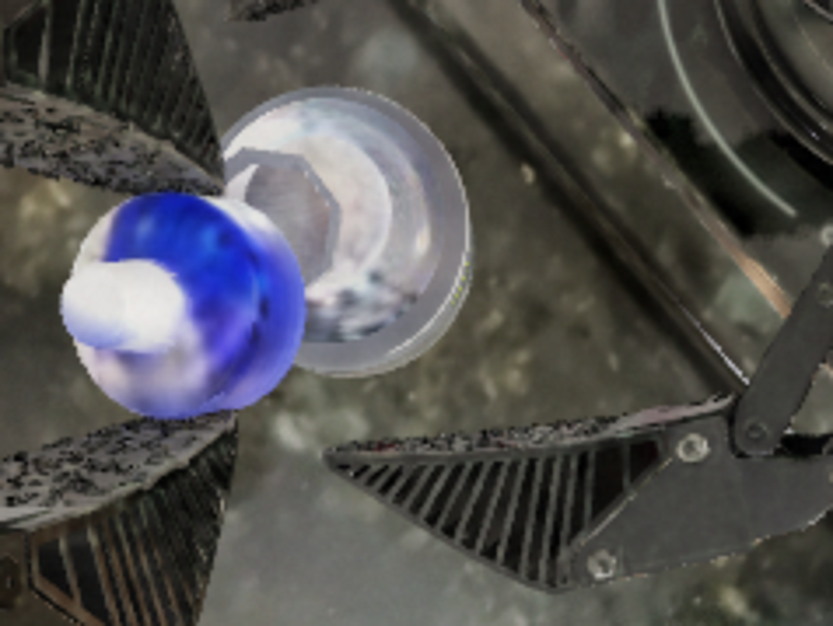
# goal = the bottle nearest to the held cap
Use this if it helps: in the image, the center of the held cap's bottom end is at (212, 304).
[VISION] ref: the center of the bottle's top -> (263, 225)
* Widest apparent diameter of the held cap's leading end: 217 px
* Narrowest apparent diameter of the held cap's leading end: 185 px
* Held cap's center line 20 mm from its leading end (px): (138, 305)
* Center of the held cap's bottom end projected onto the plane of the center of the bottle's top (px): (229, 305)
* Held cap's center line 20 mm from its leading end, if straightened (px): (192, 303)
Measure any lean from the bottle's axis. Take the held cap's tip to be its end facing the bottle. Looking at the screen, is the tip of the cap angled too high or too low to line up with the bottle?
Too high
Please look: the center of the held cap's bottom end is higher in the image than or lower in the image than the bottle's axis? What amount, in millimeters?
12.4 mm lower
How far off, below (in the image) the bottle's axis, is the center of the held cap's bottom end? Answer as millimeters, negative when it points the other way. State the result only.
12.4
